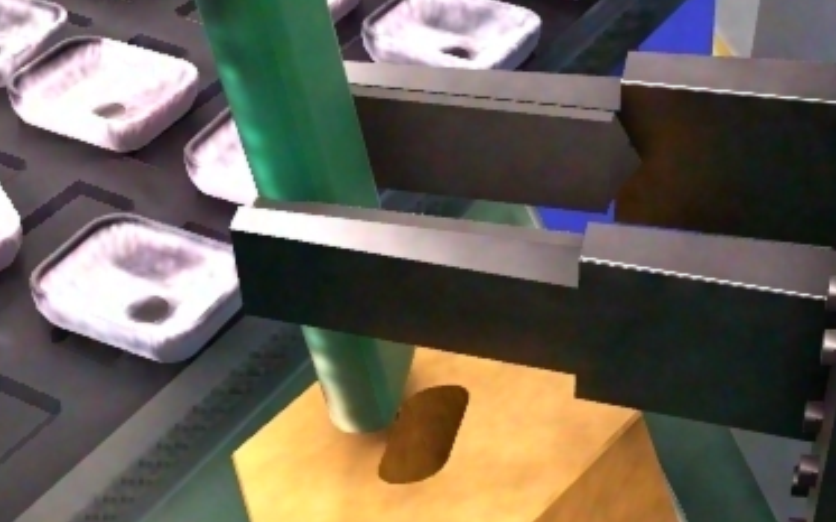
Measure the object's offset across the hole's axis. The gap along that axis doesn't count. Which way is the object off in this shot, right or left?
It's off to the left.
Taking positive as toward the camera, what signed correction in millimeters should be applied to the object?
+10.1 mm
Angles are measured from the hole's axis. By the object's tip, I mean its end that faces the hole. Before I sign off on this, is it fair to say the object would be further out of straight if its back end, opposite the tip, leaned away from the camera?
No
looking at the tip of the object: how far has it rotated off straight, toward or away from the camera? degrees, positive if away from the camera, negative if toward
+13°
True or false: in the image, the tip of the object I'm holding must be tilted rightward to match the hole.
True
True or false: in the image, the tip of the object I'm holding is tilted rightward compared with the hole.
False
